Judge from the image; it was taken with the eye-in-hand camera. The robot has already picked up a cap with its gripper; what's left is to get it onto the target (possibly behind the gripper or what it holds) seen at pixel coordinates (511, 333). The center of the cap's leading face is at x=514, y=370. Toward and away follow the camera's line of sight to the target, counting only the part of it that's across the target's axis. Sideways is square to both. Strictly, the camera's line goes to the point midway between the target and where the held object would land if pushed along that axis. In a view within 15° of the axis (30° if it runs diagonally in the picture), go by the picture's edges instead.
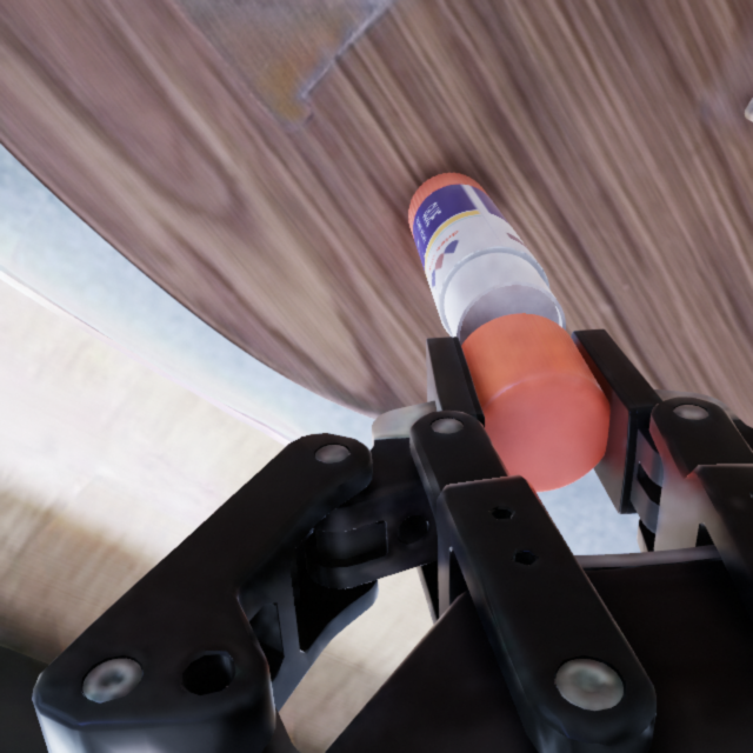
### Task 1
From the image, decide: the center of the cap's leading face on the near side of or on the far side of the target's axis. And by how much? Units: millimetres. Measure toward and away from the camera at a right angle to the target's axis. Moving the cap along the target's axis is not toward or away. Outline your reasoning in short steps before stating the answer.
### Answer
Leading end at x=514, y=370, target at x=511, y=333
Gap along the axis ≈ 6.2 mm
Pushed straight on, it lands at x=508, y=358
Its miss has a component of 21.1 px to the far side
Scale that way ≈ 4.1 px/mm
Offset = 21.1 / 4.1 = 5.1 mm
=> far side, 5.1 mm

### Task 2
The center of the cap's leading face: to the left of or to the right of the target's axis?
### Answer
left

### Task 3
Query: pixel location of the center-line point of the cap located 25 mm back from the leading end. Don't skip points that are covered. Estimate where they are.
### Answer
x=543, y=435

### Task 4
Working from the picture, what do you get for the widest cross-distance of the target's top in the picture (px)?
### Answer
113 px

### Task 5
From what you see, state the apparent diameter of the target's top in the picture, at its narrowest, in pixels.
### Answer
98 px

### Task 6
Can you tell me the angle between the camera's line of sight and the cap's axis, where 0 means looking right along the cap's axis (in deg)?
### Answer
31 degrees

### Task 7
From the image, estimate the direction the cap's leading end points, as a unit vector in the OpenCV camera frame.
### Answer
[-0.06, -0.48, 0.87]

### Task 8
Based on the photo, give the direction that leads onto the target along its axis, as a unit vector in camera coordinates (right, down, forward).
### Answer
[-0.06, -0.45, 0.89]

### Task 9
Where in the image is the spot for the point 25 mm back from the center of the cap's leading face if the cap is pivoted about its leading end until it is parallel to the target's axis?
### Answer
x=543, y=431
